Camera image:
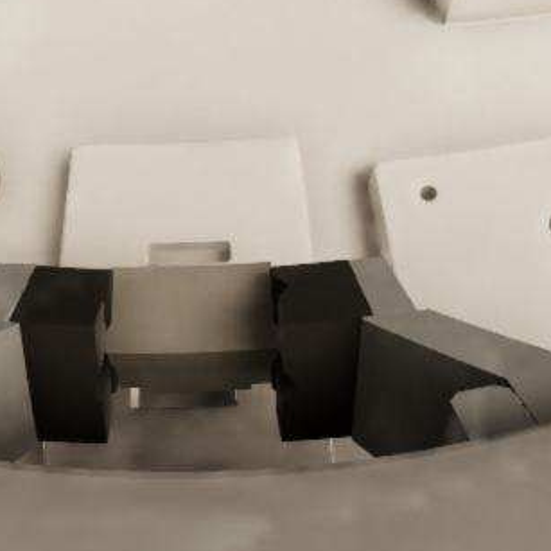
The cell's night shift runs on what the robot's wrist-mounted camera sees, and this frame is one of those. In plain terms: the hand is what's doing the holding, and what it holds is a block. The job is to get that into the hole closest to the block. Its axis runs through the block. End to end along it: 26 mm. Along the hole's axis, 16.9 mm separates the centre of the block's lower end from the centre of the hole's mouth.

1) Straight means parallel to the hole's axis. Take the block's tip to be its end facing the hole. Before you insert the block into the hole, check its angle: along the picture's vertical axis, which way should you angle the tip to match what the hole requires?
Up
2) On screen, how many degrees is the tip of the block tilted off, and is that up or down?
4°, down
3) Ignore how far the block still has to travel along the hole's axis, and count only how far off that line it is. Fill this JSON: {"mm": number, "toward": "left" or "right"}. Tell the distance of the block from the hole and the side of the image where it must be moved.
{"mm": 3, "toward": "left"}
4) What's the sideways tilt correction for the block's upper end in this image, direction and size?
Left, 2°
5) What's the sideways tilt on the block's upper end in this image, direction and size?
Right, 2°
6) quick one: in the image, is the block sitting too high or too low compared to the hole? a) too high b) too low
b
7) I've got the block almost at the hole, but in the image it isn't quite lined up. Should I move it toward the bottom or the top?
top
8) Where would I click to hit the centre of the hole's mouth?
(183, 382)
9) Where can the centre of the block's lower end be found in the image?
(195, 368)
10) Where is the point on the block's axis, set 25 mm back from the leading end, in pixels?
(191, 310)
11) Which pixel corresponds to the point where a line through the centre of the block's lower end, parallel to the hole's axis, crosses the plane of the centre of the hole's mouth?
(200, 388)
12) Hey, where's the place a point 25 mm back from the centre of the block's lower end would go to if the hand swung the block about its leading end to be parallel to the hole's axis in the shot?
(185, 323)
